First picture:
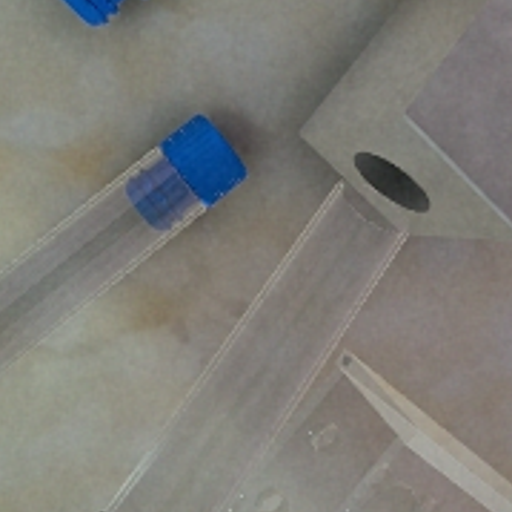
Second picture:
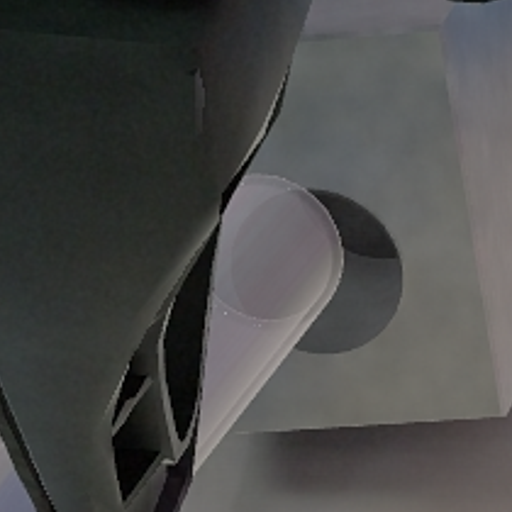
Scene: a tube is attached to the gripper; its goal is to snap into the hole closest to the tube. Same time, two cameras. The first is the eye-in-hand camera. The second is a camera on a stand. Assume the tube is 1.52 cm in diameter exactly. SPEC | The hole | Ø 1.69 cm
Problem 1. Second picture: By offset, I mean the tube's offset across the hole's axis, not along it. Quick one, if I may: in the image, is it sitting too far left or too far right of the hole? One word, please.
left

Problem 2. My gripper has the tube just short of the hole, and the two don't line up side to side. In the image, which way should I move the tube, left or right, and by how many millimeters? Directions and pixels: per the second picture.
Right, 3 mm

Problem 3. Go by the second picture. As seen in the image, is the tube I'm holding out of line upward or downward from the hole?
upward

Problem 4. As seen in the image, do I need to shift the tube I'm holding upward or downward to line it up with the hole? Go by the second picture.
downward

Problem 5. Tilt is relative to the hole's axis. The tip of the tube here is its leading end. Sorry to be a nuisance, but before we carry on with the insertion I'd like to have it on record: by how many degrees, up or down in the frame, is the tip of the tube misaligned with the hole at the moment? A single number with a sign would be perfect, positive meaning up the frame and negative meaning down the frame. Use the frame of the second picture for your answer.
-3.1°

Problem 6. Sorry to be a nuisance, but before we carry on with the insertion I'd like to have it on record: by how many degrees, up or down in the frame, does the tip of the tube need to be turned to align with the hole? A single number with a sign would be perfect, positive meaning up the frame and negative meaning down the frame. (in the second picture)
+3.1°

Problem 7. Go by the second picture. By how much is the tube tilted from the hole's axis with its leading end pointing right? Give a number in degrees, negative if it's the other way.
0.4

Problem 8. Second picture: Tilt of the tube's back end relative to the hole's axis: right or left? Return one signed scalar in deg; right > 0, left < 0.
-0.4
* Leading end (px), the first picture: [373, 208]
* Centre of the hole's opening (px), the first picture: [391, 182]
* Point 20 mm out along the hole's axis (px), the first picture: [328, 269]
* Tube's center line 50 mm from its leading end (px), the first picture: [199, 462]
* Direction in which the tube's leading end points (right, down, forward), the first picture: [0.57, -0.73, 0.39]
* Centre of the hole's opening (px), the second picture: [316, 272]
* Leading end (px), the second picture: [264, 251]
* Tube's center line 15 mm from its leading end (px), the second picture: [222, 302]
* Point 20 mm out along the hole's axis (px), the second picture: [264, 351]
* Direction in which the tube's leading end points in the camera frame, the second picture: [0.19, -0.36, 0.91]
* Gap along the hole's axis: 8 mm
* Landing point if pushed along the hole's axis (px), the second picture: [285, 221]
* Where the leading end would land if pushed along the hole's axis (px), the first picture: [398, 173]

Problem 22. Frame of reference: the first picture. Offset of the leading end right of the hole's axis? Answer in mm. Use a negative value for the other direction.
0
